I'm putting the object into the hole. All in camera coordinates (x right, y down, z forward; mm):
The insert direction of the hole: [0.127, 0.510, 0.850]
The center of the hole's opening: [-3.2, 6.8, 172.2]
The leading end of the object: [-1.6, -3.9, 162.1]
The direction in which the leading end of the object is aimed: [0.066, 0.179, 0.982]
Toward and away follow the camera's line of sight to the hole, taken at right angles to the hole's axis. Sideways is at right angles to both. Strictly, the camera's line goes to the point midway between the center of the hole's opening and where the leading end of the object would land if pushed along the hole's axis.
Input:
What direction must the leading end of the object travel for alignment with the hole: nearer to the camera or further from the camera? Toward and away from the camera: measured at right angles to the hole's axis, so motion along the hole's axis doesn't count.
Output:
nearer

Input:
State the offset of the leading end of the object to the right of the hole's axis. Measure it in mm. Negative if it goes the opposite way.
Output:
+4

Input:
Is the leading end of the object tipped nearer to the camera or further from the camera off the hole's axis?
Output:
further
